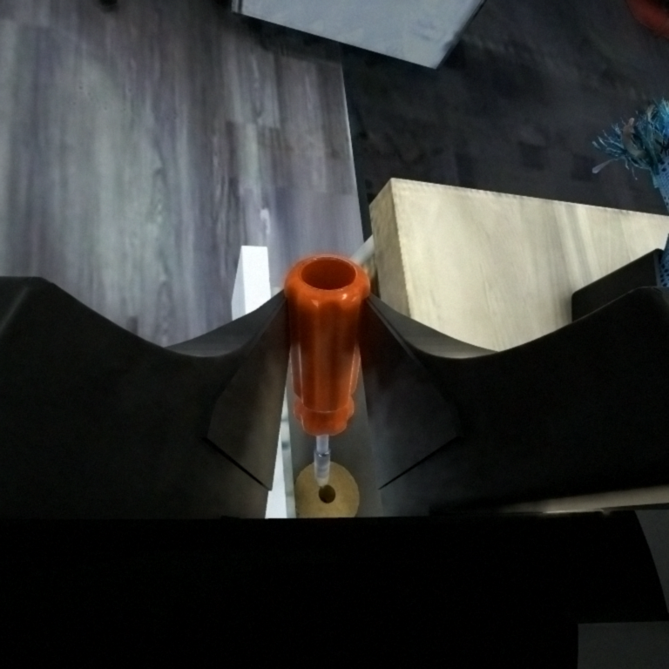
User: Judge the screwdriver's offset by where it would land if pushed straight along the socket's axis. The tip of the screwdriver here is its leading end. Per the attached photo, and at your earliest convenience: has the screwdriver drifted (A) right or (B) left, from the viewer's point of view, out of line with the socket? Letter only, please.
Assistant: B
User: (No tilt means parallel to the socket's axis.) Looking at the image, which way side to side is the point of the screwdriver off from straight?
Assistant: Right
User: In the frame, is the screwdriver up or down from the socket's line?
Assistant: It's down from the line in the frame.
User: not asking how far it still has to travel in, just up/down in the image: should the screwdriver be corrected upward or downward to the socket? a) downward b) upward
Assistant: b
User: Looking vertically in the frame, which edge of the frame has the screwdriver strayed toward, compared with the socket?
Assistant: The bottom edge
